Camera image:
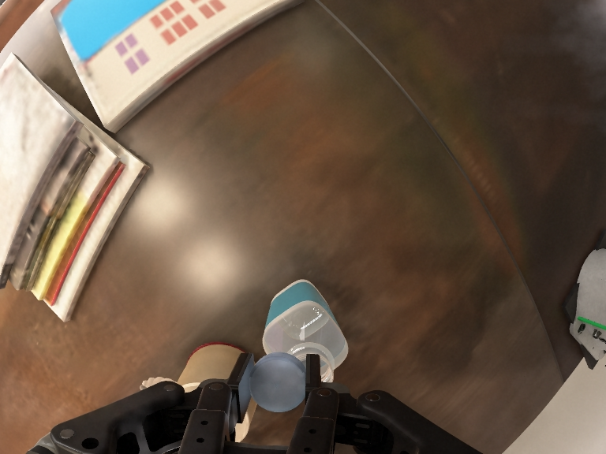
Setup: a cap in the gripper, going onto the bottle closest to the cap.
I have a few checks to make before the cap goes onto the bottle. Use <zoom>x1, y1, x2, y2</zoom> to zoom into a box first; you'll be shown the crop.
<zoom>200, 254, 400, 454</zoom>
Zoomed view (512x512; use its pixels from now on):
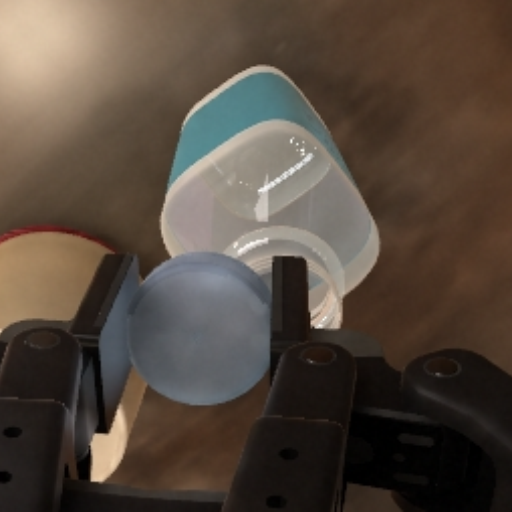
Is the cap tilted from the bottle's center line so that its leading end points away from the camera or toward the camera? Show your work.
Leading end at (204, 319)
10 mm back along its center line: (201, 330)
If it were straight, that would be at (203, 342)
The difference has a component of 11.3 px toward the camera
At about 4.11 px/mm, that's 11.3 / 4.11 = 2.7 mm
Its back end leans asin(2.7 / 10) = 16° that way, so its leading end points away from the camera
=> away
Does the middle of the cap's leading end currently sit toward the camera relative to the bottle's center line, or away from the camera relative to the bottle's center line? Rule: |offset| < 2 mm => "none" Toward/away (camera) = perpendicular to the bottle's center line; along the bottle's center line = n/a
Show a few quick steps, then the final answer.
Leading end at (204, 319), bottle at (283, 318)
Gap along the axis ≈ 5.1 mm
Pushed straight on, it lands at (205, 308)
Its miss has a component of 12.7 px toward the camera
Scale that way ≈ 3.83 px/mm
Offset = 12.7 / 3.83 = 3.3 mm
=> toward
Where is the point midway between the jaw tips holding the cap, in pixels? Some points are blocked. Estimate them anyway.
(205, 296)
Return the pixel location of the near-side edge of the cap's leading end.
(202, 250)
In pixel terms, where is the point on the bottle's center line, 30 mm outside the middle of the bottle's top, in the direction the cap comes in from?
(293, 391)
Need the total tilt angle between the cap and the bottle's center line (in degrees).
16°
